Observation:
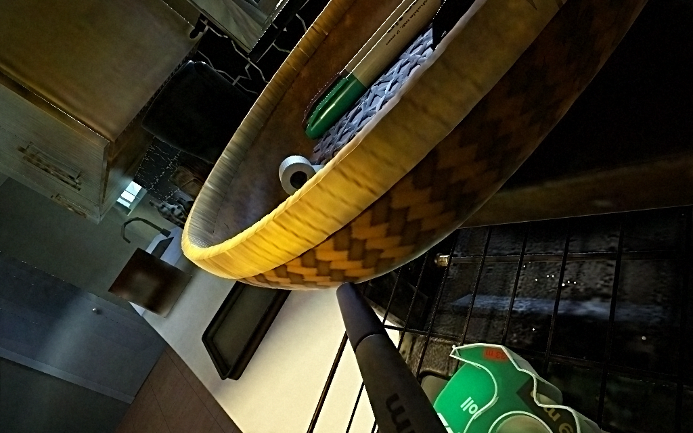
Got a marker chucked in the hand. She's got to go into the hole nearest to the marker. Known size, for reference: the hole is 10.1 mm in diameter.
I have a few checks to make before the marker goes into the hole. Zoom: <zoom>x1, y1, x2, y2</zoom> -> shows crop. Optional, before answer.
<zoom>160, 110, 440, 390</zoom>
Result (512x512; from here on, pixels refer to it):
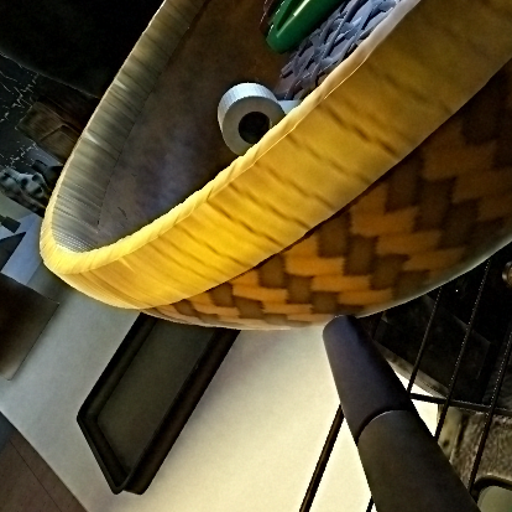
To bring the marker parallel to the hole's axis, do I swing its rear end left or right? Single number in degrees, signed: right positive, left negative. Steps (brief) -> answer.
Leading end at [342, 332]
30 mm back along its center line: [403, 463]
If it were straight, that would be at [397, 459]
The difference has a component of 4.2 px right
At about 7.89 px/mm, that's 4.2 / 7.89 = 0.5 mm
Its rear end leans asin(0.5 / 30) = 1° that way, so its leading end points left
Answer: -1
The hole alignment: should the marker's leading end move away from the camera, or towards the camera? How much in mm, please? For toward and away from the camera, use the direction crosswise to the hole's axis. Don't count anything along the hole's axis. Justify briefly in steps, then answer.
Leading end at [342, 332], hole at [255, 128]
Gap along the axis ≈ 106.2 mm
Pushed straight in, it lands at [259, 140]
Its miss has a component of 12.9 px away from the camera
Scale that way ≈ 3.23 px/mm
Offset = 12.9 / 3.23 = 4.0 mm
Answer: 4.0 mm towards
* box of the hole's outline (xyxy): [238, 111, 272, 144]
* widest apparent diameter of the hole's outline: 34 px
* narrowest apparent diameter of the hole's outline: 32 px
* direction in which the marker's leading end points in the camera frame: [-0.26, -0.39, 0.88]
